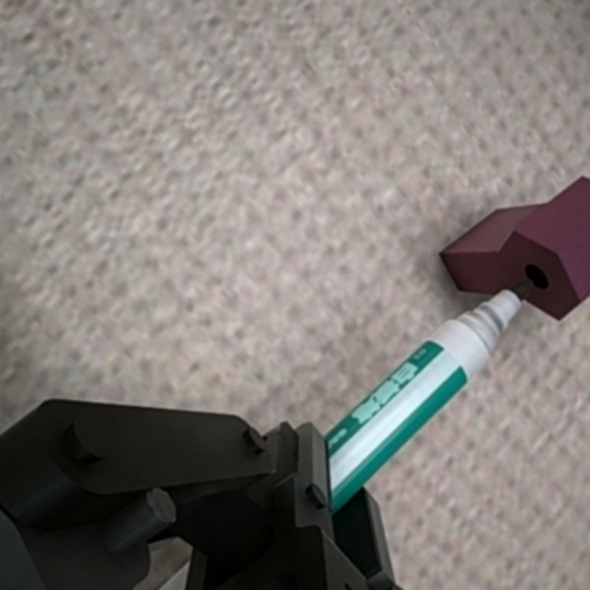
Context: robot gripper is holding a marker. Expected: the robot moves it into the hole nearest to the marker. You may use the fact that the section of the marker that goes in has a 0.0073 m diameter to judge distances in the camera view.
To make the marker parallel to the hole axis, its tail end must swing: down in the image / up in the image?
up
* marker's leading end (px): [530, 280]
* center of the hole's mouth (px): [536, 276]
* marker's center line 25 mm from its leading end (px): [471, 337]
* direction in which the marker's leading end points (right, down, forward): [0.72, -0.64, 0.27]
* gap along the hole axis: 2.7 mm
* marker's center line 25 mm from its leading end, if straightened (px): [466, 332]
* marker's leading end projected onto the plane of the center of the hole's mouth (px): [536, 275]
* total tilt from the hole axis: 4 degrees
